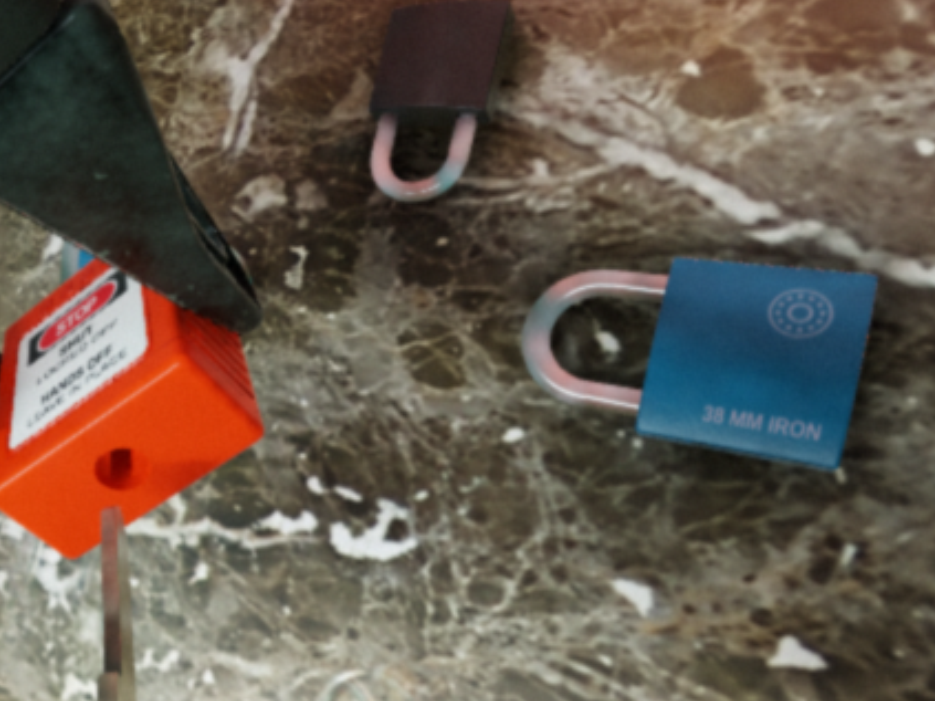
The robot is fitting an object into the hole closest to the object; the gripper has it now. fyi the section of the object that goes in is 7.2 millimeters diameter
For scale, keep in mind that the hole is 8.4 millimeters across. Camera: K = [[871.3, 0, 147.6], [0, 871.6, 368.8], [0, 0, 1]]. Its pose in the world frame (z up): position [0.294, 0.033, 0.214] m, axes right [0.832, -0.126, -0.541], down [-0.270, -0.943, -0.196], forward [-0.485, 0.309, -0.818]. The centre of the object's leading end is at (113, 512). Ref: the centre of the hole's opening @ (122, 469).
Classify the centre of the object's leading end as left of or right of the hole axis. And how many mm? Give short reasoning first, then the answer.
Leading end at (113, 512), hole at (122, 469)
Gap along the axis ≈ 8.7 mm
Pushed straight in, it lands at (111, 469)
Its miss has a component of 11.0 px left
Scale that way ≈ 6.84 px/mm
Offset = 11.0 / 6.84 = 1.6 mm
Final answer: left, 1.6 mm
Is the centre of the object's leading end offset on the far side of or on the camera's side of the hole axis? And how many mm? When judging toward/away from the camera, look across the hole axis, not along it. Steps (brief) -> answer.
Leading end at (113, 512), hole at (122, 469)
Gap along the axis ≈ 8.7 mm
Pushed straight in, it lands at (111, 469)
Its miss has a component of 0.4 px towards the camera
Scale that way ≈ 5.08 px/mm
Offset = 0.4 / 5.08 = 0.1 mm
Final answer: camera's side, 0.1 mm
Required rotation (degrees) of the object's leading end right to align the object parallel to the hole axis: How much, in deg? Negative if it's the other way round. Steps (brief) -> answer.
Leading end at (113, 512)
20 mm back along its center line: (118, 632)
If it were straight, that would be at (119, 632)
The difference has a component of 1.4 px left
At about 8.37 px/mm, that's 1.4 / 8.37 = 0.2 mm
Its rear end leans asin(0.2 / 20) = 1° that way, so its leading end points right
Final answer: -1
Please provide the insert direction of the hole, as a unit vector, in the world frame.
[-0.29, 0.81, -0.51]
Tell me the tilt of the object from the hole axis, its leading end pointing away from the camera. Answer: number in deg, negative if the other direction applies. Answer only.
0
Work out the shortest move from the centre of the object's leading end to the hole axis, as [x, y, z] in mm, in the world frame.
[1.3, -0.1, -1.0]
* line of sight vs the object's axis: 45 degrees
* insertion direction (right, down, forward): [-0.07, -0.59, 0.81]
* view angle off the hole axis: 42 degrees
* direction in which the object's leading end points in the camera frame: [-0.06, -0.59, 0.81]
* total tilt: 0 degrees
